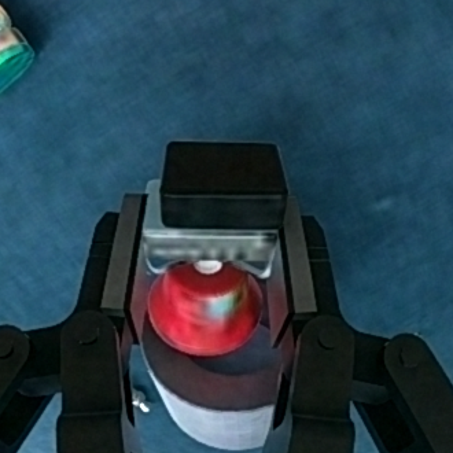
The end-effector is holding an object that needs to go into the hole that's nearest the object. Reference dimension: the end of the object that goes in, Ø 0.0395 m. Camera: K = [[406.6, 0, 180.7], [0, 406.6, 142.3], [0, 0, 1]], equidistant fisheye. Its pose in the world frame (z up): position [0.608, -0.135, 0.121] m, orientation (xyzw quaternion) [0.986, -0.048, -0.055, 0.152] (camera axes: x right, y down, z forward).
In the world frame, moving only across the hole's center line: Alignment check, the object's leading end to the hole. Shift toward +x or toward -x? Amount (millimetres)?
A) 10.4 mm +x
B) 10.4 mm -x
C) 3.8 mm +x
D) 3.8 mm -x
A

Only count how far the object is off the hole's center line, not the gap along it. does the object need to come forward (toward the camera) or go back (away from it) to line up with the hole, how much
forward, 6.5 mm

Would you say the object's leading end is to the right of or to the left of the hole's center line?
left

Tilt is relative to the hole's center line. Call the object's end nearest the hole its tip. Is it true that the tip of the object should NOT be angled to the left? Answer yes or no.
yes

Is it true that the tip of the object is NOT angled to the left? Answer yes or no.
no

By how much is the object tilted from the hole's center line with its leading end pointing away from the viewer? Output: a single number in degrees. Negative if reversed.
1

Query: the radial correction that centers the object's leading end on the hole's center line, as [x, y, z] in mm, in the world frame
[10.4, -1.5, 5.3]

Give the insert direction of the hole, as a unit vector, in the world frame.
[0.00, -0.96, -0.27]

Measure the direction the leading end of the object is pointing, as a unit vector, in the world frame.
[-0.12, -0.96, -0.27]

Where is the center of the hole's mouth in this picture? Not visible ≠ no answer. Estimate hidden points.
[235, 323]

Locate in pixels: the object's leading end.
[205, 309]

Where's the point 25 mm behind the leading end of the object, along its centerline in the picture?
[207, 265]

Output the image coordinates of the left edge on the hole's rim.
[177, 330]

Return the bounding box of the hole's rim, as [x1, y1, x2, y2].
[177, 278, 293, 375]

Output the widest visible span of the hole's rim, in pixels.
117 px

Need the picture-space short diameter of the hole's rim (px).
96 px

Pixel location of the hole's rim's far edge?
[228, 279]

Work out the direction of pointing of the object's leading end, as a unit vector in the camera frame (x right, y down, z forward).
[0.01, 0.83, 0.55]

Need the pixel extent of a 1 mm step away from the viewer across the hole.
2.4

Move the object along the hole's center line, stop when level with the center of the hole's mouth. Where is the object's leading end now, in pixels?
[205, 312]
